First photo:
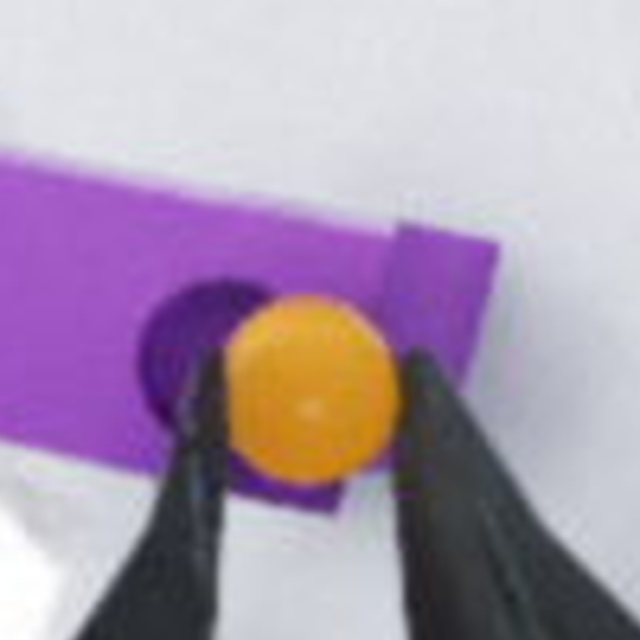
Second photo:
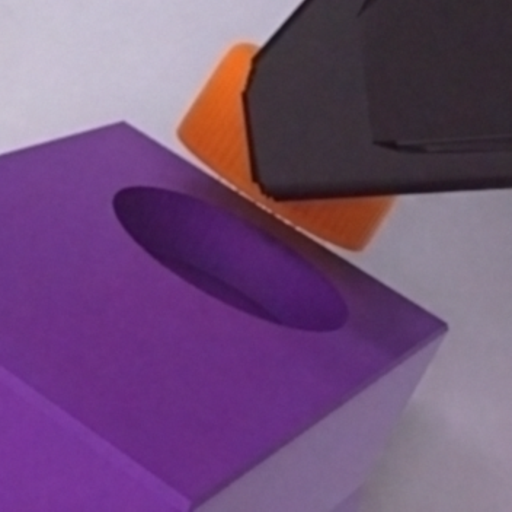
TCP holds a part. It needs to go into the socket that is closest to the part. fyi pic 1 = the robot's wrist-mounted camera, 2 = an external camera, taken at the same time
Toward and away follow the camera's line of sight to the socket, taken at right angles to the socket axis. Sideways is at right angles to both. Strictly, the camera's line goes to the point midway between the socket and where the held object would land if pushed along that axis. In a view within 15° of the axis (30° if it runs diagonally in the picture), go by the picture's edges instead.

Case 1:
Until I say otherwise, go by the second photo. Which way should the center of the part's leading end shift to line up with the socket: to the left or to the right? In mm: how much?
0.4 mm left
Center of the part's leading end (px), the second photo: (268, 190)
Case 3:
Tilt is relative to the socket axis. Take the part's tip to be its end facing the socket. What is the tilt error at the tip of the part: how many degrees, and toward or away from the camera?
8° toward the camera
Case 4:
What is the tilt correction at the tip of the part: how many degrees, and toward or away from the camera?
8° away from the camera
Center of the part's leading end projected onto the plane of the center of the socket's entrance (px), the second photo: (249, 226)
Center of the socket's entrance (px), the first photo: (226, 368)
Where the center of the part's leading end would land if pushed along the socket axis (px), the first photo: (308, 368)
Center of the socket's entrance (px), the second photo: (229, 255)
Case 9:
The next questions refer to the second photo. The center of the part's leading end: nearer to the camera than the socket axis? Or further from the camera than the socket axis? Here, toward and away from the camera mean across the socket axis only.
Further
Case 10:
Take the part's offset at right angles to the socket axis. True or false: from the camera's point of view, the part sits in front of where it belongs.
False
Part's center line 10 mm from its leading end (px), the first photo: (310, 403)
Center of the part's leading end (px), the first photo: (305, 376)
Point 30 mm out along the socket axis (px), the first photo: (179, 435)
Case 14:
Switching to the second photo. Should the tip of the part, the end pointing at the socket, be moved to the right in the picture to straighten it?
Yes
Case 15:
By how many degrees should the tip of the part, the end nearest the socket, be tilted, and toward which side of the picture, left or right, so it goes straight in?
5° to the right
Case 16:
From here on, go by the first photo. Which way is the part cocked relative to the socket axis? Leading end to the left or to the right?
Left
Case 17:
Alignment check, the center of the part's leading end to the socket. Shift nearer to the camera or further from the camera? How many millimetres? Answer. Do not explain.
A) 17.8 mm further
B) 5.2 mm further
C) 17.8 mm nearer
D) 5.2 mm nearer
B
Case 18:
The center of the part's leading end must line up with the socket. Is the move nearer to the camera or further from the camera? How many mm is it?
5.2 mm further
